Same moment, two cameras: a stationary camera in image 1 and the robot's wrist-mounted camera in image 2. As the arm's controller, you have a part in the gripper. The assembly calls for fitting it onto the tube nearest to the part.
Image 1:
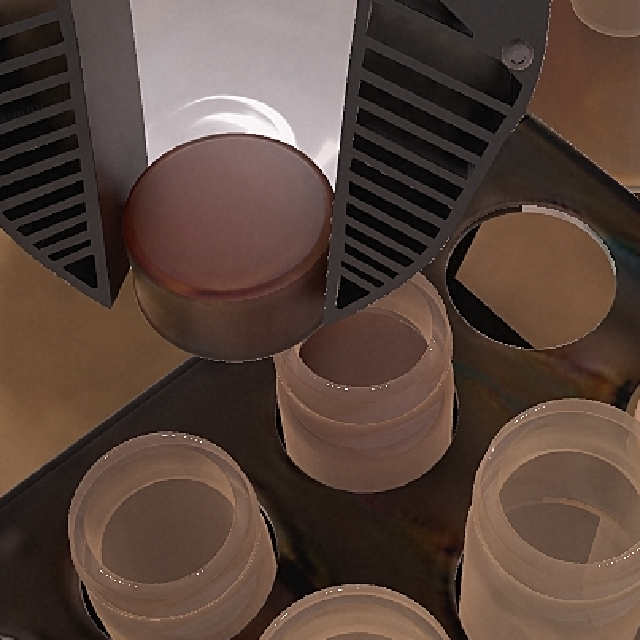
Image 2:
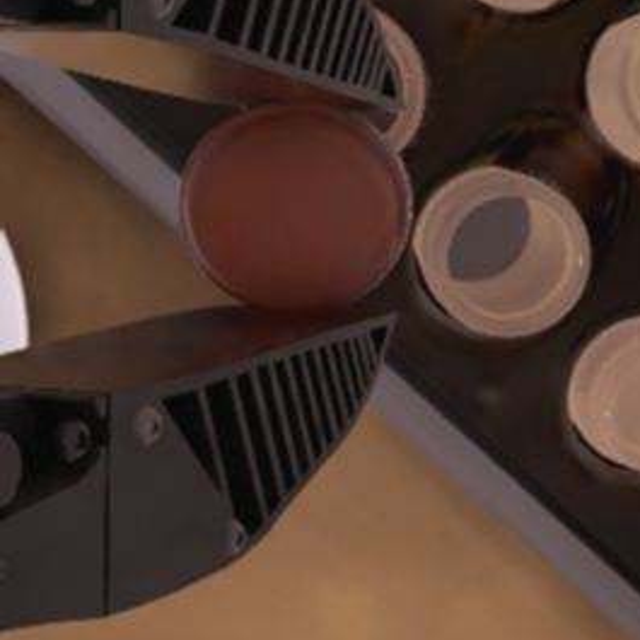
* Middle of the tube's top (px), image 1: (361, 321)
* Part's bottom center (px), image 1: (240, 273)
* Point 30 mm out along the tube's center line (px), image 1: (353, 201)
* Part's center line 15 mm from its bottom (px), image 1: (230, 211)
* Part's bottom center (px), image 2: (303, 204)
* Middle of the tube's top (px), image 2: (332, 84)
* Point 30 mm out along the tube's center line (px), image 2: (325, 75)
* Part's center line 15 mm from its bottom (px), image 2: (296, 208)
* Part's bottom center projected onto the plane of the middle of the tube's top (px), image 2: (305, 202)
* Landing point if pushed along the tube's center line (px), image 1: (244, 295)
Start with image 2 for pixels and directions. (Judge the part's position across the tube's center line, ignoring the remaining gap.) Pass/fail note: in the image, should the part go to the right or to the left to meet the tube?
To the right
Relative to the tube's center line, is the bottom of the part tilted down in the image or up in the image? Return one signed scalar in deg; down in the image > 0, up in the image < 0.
1.0
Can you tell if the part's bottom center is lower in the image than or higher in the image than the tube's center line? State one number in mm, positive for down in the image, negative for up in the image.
17.8
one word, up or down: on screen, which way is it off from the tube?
down
